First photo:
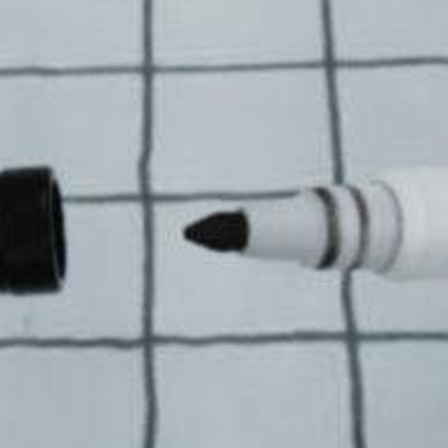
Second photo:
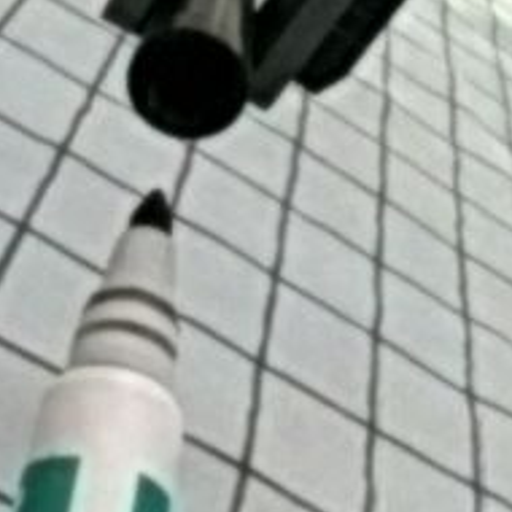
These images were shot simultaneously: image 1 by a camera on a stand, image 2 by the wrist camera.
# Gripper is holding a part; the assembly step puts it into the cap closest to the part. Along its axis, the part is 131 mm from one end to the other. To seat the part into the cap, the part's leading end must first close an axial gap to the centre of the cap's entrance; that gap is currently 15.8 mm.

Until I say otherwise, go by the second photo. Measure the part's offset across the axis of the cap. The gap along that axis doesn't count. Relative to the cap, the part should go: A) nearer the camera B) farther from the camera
A
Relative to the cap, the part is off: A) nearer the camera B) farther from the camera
B
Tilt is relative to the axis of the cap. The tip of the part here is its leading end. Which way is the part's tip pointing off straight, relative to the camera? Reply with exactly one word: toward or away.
toward
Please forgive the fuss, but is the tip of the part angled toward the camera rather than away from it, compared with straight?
Yes
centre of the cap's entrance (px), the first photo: (58, 229)
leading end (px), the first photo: (184, 233)
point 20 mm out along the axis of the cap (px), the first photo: (218, 218)
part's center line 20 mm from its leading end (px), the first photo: (319, 228)
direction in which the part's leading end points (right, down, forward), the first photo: [-0.93, 0.05, -0.36]
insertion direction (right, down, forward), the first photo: [-1.00, 0.07, 0.02]
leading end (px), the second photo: (158, 191)
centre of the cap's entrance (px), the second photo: (187, 87)
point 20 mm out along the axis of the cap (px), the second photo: (169, 156)
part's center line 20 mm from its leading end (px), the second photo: (129, 327)
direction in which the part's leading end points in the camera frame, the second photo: [0.18, -0.90, 0.40]
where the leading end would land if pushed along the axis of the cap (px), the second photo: (172, 135)
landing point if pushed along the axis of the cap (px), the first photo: (65, 241)
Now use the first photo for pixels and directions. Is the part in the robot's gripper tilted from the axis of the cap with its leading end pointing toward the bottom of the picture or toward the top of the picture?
up
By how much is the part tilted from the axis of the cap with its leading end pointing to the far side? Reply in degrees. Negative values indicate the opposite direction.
-22
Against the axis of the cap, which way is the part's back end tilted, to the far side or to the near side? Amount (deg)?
22° to the far side
